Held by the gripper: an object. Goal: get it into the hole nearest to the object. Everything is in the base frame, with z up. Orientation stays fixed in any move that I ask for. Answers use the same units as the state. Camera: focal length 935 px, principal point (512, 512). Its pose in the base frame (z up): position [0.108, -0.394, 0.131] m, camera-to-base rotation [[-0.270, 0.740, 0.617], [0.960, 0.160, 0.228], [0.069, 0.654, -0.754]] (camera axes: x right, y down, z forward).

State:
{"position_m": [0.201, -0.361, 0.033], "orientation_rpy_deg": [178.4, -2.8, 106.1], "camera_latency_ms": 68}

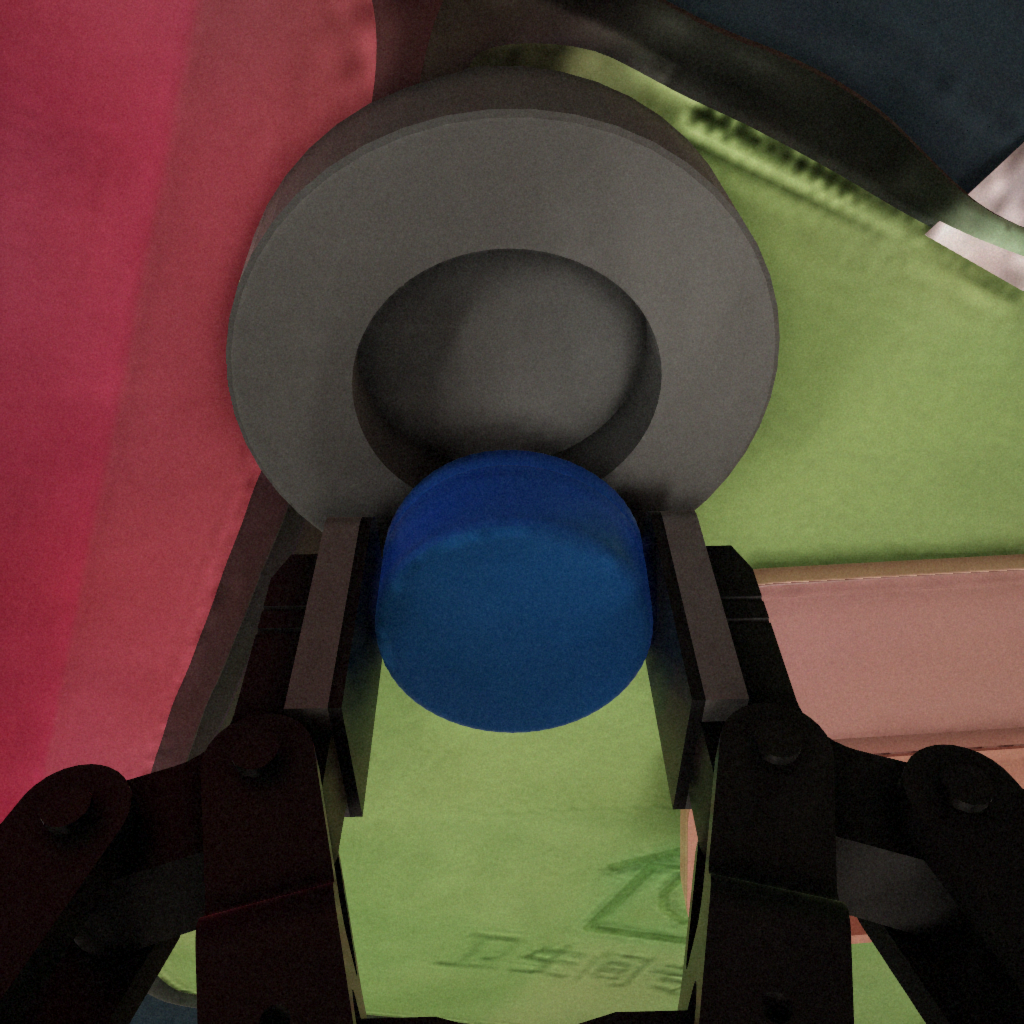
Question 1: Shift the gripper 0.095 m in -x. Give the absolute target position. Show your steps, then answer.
Now at [0.201, -0.361, 0.033]
Move by [-0.095, 0.000, 0.000]
x: 0.201 - 0.095 = 0.106
y: -0.361 + 0.000 = -0.361
z: 0.033 + 0.000 = 0.033
=> [0.106, -0.361, 0.033]
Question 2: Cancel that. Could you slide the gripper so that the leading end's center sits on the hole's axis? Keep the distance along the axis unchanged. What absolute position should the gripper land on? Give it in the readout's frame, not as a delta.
[0.174, -0.369, 0.033]
